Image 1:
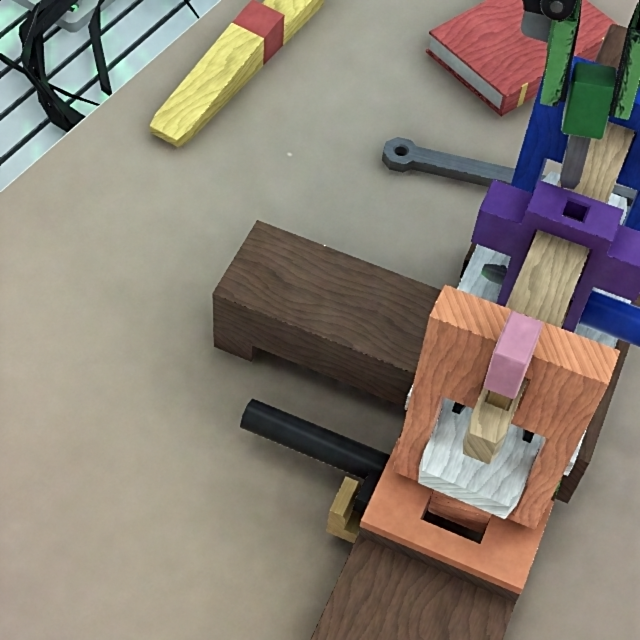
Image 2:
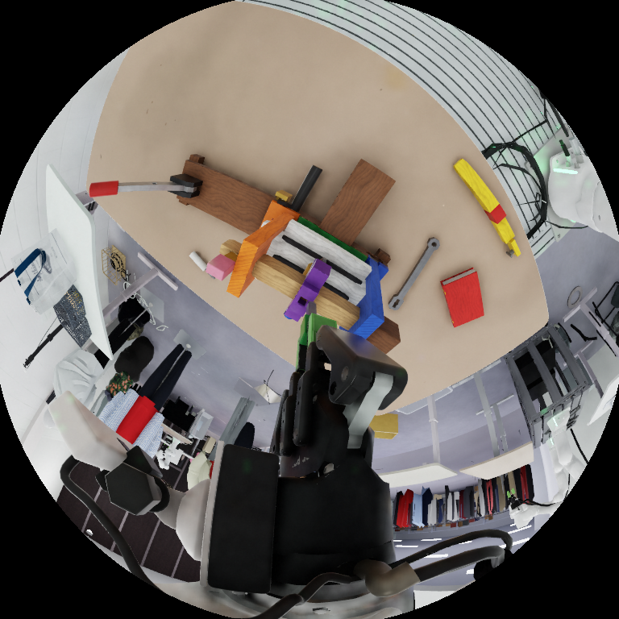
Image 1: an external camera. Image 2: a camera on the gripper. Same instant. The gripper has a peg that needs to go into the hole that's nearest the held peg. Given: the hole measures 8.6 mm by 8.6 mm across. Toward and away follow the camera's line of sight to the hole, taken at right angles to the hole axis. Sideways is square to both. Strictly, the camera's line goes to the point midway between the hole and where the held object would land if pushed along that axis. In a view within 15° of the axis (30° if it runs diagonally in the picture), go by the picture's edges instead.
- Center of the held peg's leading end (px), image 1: [568, 185]
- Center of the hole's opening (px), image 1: [575, 209]
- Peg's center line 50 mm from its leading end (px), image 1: [594, 78]
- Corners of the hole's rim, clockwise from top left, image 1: [567, 197], [589, 205], [583, 221], [560, 213]
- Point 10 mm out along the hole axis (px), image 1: [581, 193]
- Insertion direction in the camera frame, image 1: [-0.06, 0.56, 0.82]
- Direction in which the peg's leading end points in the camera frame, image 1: [-0.05, 0.72, 0.69]
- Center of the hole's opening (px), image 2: [302, 301]
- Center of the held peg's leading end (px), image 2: [311, 303]
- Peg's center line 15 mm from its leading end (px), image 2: [311, 312]
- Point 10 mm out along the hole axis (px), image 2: [300, 307]
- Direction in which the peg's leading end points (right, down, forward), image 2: [0.01, -0.61, 0.80]
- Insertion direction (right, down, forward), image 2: [0.21, -0.59, 0.78]
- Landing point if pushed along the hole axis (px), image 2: [311, 301]
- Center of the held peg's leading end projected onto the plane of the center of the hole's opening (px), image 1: [565, 191]
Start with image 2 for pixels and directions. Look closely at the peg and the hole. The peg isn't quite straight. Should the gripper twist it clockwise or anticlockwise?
clockwise
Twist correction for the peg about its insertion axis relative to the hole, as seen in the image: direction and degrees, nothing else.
clockwise 10.6°
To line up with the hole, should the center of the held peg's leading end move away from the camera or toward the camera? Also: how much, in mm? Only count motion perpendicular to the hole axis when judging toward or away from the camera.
Away, 4.7 mm
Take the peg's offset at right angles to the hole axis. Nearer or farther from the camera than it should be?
nearer
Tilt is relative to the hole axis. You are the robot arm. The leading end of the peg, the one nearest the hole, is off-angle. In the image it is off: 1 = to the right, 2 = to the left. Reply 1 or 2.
2
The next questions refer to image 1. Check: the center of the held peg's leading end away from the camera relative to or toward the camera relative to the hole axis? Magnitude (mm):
Away, 8.0 mm
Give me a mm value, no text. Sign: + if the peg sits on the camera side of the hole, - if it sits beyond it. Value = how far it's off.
-8.0
